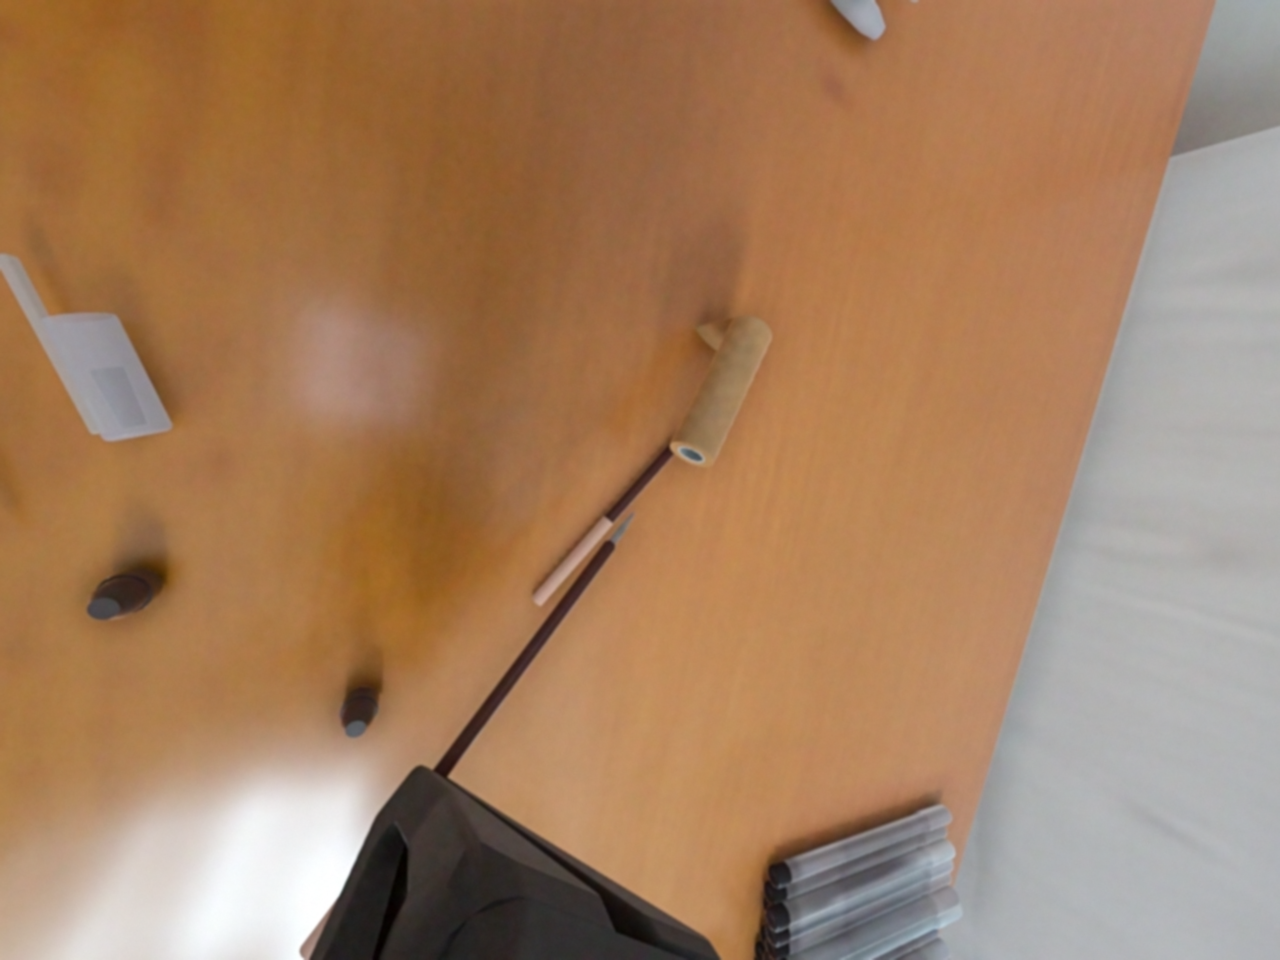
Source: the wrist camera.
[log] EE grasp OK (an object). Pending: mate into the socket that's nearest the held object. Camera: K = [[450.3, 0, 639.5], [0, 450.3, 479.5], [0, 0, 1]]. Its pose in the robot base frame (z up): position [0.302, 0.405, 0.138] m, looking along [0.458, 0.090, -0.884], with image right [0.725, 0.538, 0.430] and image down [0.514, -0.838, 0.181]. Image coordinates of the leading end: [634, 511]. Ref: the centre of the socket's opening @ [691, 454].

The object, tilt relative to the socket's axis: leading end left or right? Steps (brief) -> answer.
Leading end at [634, 511]
50 mm back along its center line: [521, 663]
If it were straight, that would be at [549, 680]
The difference has a component of 32.4 px left
At about 3.86 px/mm, that's 32.4 / 3.86 = 8.4 mm
Its back end leans asin(8.4 / 50) = 10° that way, so its leading end points right
Answer: Right
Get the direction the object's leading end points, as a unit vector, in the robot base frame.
[0.16, 0.98, -0.14]
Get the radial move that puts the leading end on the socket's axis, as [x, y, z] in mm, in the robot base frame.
[0.7, 2.6, 12.4]
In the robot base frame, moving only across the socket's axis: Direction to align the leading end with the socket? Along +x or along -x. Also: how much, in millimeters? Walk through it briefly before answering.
Move right ≈ 7.2 mm, along [0.85, 0.11, 0.51]
Move farther from the camera ≈ -10.4 mm, along [0.52, -0.17, -0.84]
x: 7.2 × 0.85 + -10.4 × 0.52 = 0.7 mm
Answer: 0.7 mm +x
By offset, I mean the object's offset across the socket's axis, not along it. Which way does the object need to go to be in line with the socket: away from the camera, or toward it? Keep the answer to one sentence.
It needs to go toward the camera.
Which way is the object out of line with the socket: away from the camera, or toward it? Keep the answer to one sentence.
It is out of line away from the camera.
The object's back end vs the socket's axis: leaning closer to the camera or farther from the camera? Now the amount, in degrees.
1 degree closer
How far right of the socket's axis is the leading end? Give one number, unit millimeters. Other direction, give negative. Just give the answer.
-7.2
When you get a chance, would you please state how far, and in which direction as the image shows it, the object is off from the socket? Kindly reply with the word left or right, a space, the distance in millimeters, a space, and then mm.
left 7.2 mm
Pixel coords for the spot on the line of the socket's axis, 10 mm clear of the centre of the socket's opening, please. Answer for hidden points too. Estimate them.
[676, 485]
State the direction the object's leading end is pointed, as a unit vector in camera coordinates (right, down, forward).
[0.58, -0.76, 0.28]
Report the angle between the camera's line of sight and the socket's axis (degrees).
69
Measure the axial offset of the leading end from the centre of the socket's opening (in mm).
19.3
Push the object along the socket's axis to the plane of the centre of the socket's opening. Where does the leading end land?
[663, 455]
